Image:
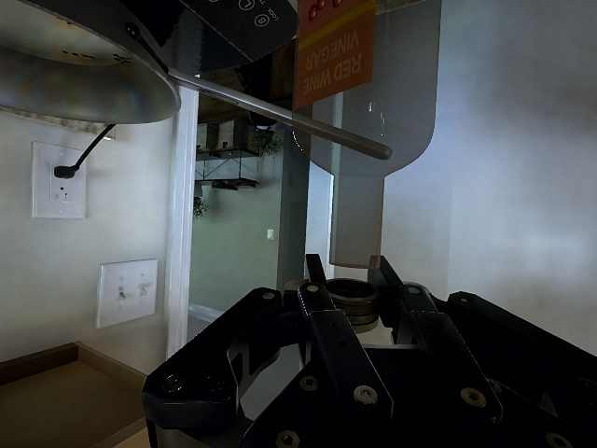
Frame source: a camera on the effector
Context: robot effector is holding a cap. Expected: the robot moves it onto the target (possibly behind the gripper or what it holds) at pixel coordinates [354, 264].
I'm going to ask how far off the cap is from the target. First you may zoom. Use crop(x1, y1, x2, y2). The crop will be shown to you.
crop(280, 230, 400, 350)
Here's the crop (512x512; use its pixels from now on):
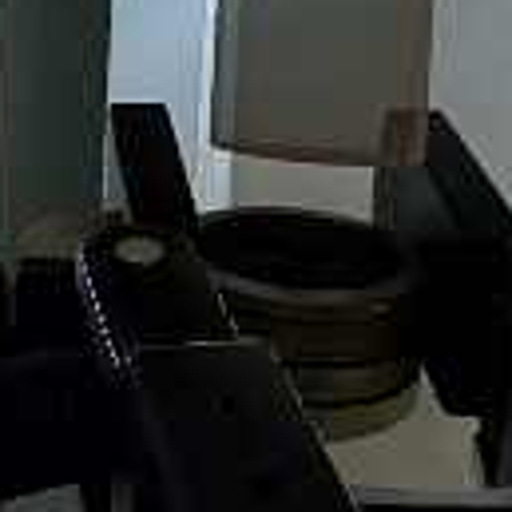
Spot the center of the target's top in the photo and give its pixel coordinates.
(315, 148)
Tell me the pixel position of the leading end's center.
(296, 248)
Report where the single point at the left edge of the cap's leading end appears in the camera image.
(167, 235)
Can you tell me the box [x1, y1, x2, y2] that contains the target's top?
[208, 133, 425, 166]
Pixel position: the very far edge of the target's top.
(315, 135)
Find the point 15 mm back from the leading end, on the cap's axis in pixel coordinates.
(288, 367)
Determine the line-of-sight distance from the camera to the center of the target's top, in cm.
15.5 cm
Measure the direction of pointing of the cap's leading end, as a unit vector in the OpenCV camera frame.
[0.04, -0.99, -0.16]
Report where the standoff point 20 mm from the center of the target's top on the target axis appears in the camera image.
(306, 318)
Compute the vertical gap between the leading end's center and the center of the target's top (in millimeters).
12.2 mm
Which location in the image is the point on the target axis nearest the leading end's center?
(309, 252)
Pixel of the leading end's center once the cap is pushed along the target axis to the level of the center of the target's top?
(301, 146)
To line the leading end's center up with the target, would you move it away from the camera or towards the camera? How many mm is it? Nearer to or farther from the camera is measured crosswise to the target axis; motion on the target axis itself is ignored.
Unclear from this view: somewhere between 13.0 mm towards and 2.0 mm away. A closer look or another angle would help.
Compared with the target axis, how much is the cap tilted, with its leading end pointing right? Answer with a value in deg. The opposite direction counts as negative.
1
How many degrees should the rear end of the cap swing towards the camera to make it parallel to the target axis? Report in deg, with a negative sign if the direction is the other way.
9
